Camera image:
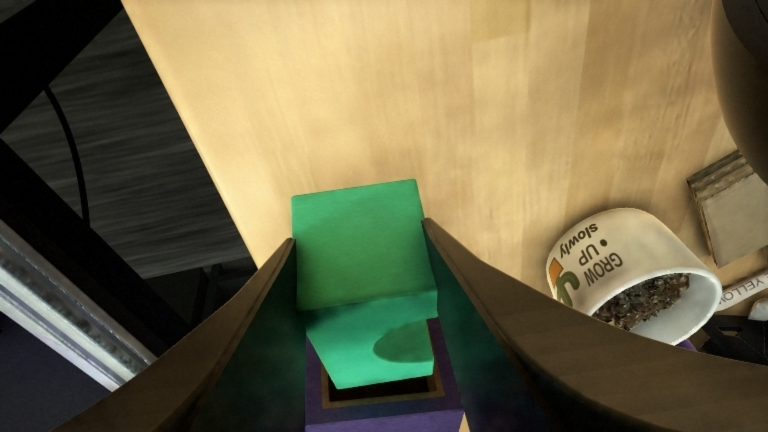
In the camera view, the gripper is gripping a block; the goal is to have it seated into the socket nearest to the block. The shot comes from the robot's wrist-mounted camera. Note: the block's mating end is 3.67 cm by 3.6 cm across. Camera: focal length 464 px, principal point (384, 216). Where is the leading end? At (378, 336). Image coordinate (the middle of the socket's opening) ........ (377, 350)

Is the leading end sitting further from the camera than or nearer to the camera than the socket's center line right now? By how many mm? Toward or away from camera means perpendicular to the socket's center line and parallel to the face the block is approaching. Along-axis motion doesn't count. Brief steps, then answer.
Leading end at (378, 336), socket at (377, 350)
Gap along the axis ≈ 9.5 mm
Pushed straight in, it lands at (378, 350)
Its miss has a component of 0.4 px nearer to the camera
Scale that way ≈ 2.09 px/mm
Offset = 0.4 / 2.09 = 0.2 mm
=> nearer, 0.2 mm
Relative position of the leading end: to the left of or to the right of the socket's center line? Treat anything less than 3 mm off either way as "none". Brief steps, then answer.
Leading end at (378, 336), socket at (377, 350)
Gap along the axis ≈ 9.5 mm
Pushed straight in, it lands at (378, 350)
Its miss has a component of 0.7 px to the right
Scale that way ≈ 2.43 px/mm
Offset = 0.7 / 2.43 = 0.3 mm
=> none
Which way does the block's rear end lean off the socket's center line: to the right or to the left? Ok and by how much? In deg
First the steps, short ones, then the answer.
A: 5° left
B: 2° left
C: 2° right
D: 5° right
Leading end at (378, 336)
50 mm back along its center line: (368, 280)
If it were straight, that would be at (383, 245)
The difference has a component of 12.6 px to the left
At about 3.13 px/mm, that's 12.6 / 3.13 = 4.0 mm
Its rear end leans asin(4.0 / 50) = 5° that way, so its leading end points to the right
=> A
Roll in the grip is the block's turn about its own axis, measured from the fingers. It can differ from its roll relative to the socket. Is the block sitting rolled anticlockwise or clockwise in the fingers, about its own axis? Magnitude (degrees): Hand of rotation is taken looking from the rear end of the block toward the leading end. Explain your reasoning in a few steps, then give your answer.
Across its leading end, its midline runs from (333, 343) to (424, 329)
Square in the fingers, that would run from (333, 343) to (424, 330)
So it's rolled about 0°
=> 0°
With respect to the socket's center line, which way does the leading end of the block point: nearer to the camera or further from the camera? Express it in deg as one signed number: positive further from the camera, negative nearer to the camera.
16
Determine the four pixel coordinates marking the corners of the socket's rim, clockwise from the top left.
(325, 314), (418, 307), (437, 391), (328, 402)
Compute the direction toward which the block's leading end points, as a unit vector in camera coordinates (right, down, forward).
[0.06, 0.56, 0.82]
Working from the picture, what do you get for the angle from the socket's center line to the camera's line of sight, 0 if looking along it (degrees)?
34°
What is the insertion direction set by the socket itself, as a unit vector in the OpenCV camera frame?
[-0.03, 0.77, 0.64]
